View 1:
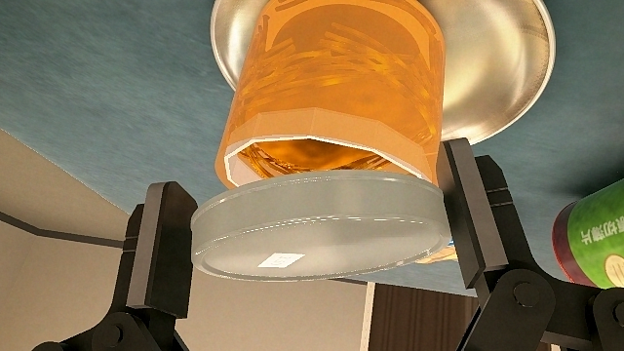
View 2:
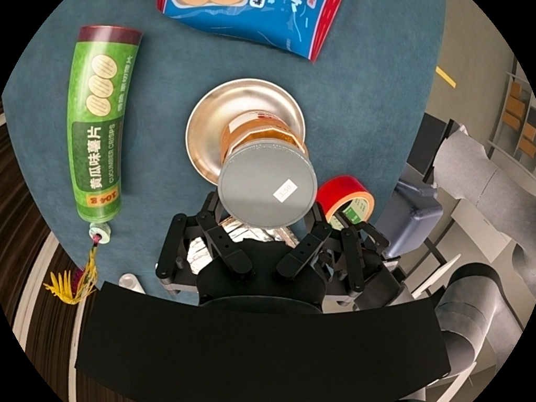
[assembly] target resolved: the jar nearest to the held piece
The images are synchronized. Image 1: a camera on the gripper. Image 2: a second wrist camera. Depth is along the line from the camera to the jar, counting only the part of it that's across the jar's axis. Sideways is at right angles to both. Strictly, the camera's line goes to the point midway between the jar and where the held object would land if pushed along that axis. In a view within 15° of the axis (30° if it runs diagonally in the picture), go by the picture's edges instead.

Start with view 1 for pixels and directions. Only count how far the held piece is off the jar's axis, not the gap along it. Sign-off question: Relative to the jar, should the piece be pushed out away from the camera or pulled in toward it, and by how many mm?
Out away from the camera, 8.3 mm
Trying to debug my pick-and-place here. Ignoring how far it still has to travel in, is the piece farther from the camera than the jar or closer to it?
Closer
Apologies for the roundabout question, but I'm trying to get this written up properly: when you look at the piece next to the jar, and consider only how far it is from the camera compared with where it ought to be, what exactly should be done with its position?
Move it farther from the camera
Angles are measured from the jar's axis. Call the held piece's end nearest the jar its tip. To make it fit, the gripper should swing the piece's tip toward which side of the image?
Right
